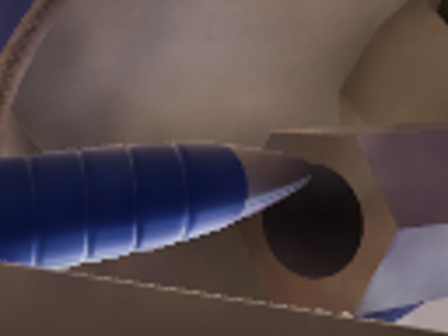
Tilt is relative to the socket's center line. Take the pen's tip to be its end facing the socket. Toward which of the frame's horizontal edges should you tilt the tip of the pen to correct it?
Toward the bottom edge

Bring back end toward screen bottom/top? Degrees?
Toward screen top, 3°

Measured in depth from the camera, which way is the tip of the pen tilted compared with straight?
Toward the camera

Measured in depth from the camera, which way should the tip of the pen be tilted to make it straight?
Away from the camera

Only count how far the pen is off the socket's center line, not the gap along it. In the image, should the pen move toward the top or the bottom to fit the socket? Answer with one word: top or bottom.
bottom

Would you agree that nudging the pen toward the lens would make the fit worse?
Yes

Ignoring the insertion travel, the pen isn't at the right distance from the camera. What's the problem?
It's too close to the camera.
